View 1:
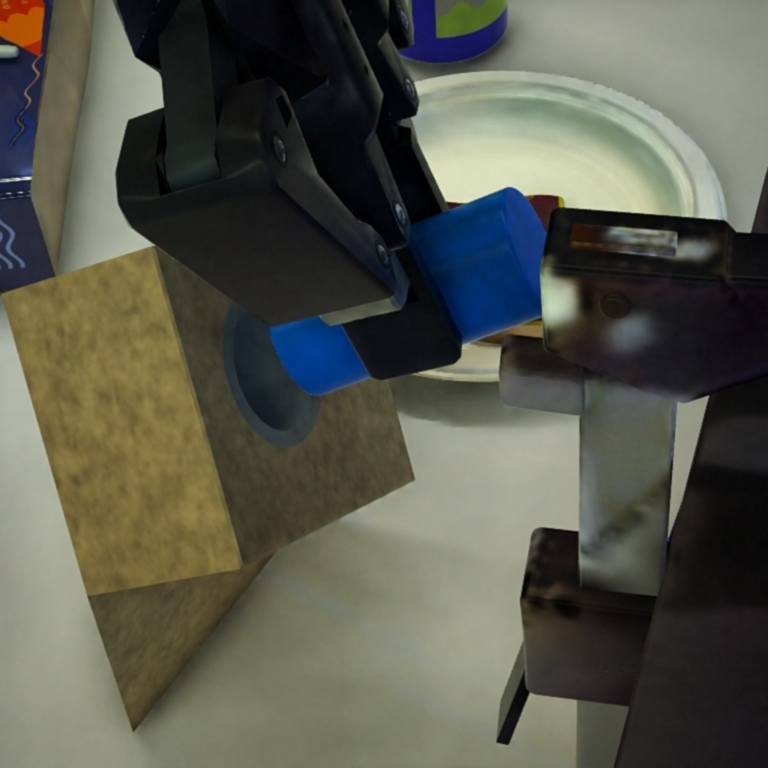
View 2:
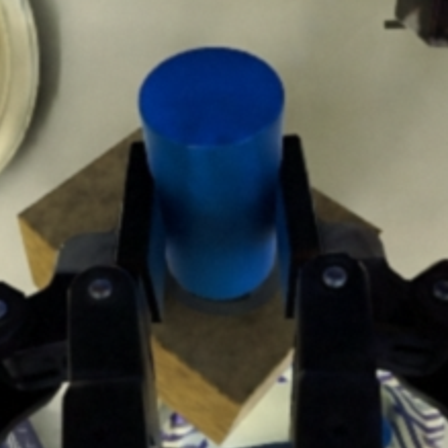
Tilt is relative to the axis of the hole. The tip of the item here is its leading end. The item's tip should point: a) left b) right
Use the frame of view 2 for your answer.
a
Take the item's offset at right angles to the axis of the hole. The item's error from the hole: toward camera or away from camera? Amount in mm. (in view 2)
Toward camera, 5.7 mm.
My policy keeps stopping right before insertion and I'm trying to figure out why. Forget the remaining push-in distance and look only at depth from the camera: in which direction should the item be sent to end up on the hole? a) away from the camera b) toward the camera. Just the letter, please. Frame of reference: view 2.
a
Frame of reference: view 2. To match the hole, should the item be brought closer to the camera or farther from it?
Farther
